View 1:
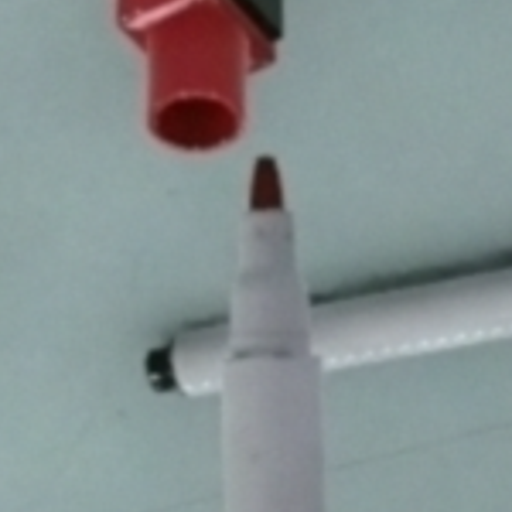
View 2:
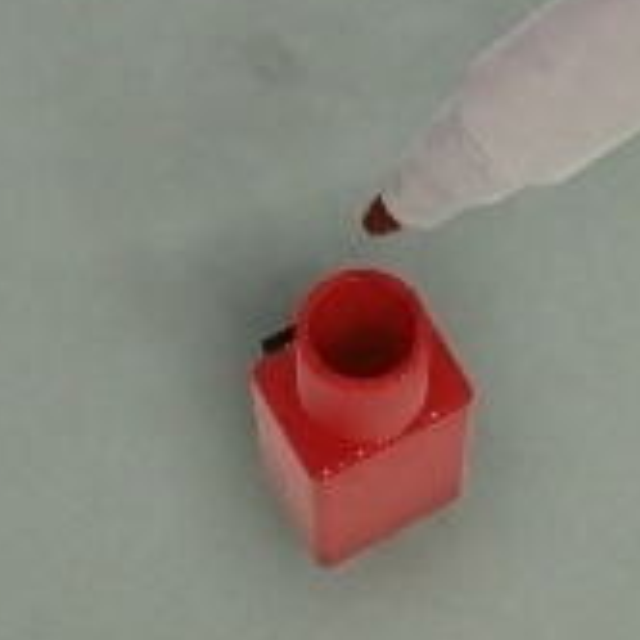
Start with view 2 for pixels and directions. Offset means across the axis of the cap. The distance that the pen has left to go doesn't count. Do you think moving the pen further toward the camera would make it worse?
No
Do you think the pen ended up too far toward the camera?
No
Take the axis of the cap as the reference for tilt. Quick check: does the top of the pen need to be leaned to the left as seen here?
Yes.
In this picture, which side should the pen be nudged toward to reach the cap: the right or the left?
It should be nudged toward the left.
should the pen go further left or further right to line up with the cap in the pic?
further left
